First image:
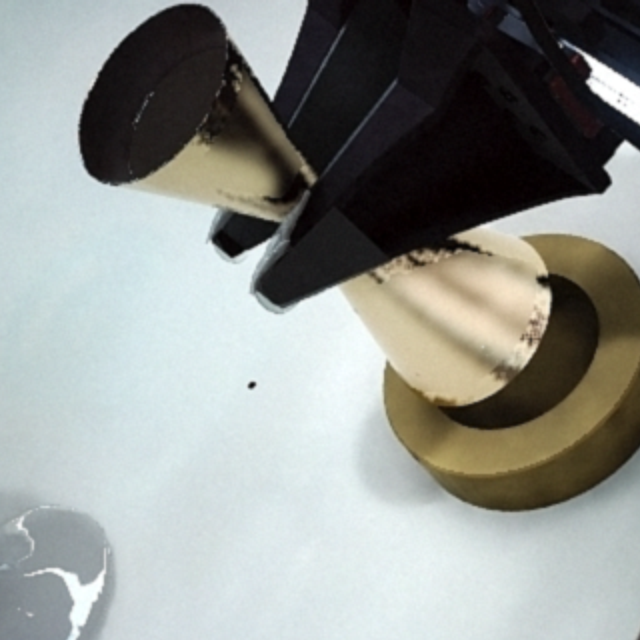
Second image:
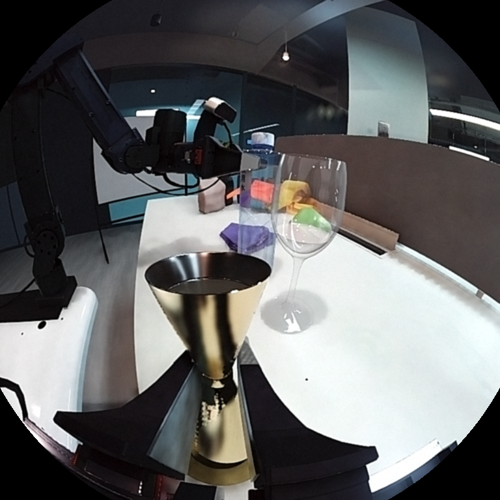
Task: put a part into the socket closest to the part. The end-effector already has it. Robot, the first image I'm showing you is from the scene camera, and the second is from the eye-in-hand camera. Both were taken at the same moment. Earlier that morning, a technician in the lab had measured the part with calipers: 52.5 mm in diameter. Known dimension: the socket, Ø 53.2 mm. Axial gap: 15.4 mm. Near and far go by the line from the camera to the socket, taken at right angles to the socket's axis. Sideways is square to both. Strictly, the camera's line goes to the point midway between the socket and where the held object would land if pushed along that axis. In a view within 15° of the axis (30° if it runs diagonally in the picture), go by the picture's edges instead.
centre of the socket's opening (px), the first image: x=510, y=348
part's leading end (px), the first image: x=469, y=317
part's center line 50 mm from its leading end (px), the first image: x=360, y=241
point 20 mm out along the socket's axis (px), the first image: x=482, y=308
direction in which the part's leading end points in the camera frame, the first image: [0.54, 0.36, 0.76]
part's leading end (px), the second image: x=226, y=431
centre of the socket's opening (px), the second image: x=219, y=438
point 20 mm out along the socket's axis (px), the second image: x=217, y=434
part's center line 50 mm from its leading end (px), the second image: x=220, y=396
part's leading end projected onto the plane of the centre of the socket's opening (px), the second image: x=226, y=434
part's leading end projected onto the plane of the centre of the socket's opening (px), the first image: x=491, y=347

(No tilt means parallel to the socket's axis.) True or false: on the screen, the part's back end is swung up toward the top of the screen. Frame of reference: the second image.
True

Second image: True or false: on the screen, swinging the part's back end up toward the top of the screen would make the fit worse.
True

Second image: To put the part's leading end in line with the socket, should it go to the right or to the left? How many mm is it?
left, 5.2 mm

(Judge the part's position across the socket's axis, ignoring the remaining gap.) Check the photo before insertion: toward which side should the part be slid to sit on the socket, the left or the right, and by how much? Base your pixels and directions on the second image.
The left, 5.2 mm

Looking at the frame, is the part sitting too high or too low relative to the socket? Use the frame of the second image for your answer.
Too high

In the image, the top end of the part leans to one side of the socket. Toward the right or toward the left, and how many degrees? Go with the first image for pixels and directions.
Toward the left, 12°

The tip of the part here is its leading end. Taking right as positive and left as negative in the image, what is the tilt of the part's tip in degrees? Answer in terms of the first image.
12°
